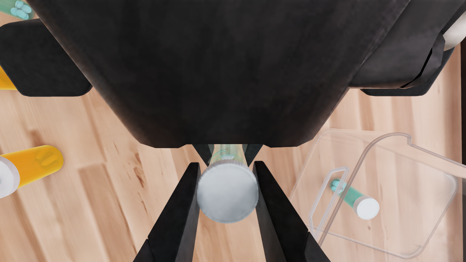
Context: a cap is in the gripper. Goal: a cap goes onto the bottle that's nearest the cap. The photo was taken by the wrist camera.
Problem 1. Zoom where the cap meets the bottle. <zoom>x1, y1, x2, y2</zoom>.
<zoom>180, 130, 280, 230</zoom>
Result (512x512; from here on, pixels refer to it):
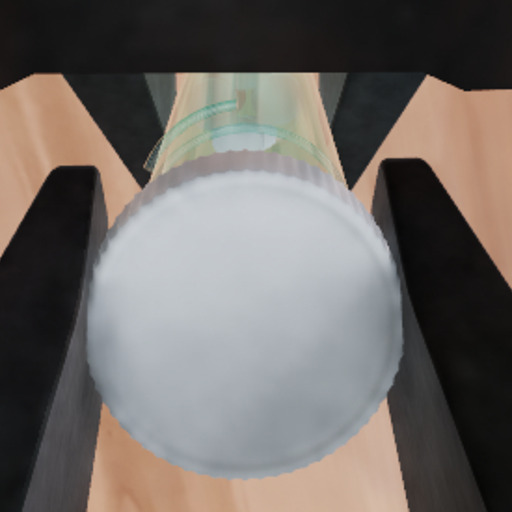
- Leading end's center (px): (244, 296)
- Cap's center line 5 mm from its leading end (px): (245, 321)
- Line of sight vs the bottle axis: 22°
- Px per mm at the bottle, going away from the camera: 9.0
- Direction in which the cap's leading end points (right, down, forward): [-0.05, -0.11, 0.99]
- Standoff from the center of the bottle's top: 19.4 mm
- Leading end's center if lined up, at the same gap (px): (249, 313)
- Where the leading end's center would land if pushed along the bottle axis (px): (243, 214)
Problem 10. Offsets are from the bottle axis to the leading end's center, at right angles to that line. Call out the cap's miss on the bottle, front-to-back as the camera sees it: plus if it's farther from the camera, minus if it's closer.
-1.5 mm
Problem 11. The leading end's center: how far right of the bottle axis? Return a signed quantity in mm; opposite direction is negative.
-0.4
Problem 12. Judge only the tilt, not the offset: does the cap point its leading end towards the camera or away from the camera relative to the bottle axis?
Away
